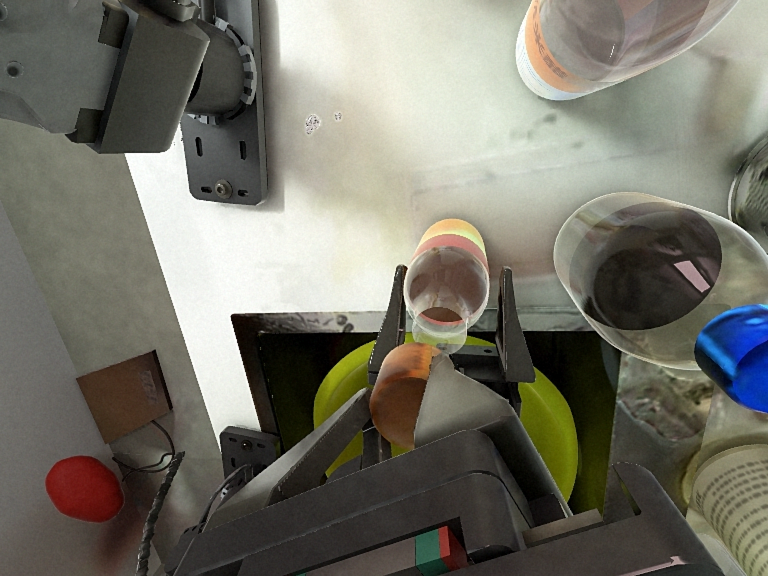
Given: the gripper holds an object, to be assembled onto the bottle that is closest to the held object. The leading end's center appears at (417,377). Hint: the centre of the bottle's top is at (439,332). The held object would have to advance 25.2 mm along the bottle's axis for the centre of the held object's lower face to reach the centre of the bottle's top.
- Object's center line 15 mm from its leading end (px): (414,394)
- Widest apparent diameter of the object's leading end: 75 px
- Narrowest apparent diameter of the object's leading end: 68 px
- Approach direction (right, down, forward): [0.20, -0.35, 0.92]
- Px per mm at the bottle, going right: 2.1
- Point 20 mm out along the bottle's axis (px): (436,353)
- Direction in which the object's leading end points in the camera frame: [0.14, -0.23, 0.96]
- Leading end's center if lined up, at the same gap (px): (435,359)
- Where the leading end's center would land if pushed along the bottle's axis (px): (423,348)
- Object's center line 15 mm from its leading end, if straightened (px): (412,399)
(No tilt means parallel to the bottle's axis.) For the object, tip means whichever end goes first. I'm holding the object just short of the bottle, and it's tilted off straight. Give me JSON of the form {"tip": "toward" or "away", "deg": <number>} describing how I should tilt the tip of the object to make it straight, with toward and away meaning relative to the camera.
{"tip": "toward", "deg": 8}
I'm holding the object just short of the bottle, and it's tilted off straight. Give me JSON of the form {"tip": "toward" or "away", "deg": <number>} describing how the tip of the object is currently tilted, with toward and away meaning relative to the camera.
{"tip": "away", "deg": 8}
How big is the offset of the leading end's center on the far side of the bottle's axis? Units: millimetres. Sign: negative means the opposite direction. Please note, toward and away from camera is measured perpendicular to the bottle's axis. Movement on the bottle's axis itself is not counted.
10.3
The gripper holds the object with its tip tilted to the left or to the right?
The tip is tilted to the left.
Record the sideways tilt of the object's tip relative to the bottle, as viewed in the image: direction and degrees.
Left, 2°
